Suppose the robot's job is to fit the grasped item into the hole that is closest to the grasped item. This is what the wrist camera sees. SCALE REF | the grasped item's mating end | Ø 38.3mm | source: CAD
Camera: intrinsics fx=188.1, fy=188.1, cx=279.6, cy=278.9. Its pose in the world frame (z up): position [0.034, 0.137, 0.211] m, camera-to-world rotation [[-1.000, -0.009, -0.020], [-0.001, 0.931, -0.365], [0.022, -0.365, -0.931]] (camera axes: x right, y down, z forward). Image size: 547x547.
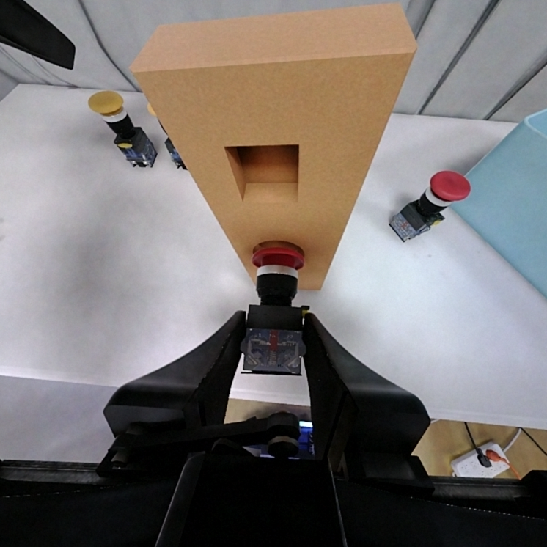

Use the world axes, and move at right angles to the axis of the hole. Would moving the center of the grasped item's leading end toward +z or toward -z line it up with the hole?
-z
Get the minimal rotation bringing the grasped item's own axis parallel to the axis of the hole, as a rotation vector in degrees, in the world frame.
[5, 0, -1]
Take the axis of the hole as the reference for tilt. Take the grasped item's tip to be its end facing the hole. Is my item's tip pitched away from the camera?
No.
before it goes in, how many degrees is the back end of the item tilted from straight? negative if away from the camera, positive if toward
-5°
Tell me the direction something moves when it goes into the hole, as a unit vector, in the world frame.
[-0.07, -1.00, 0.00]
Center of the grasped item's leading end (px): [278, 256]
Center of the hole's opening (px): [278, 254]
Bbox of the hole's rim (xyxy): [252, 240, 304, 266]
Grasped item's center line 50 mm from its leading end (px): [274, 326]
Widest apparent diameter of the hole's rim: 52 px
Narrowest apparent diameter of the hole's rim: 26 px
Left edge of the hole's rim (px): [252, 252]
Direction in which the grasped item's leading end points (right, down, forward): [0.05, -0.96, 0.28]
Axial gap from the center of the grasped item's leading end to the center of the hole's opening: 0.39 cm
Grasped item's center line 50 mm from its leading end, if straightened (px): [272, 326]
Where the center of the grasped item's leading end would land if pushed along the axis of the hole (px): [278, 251]
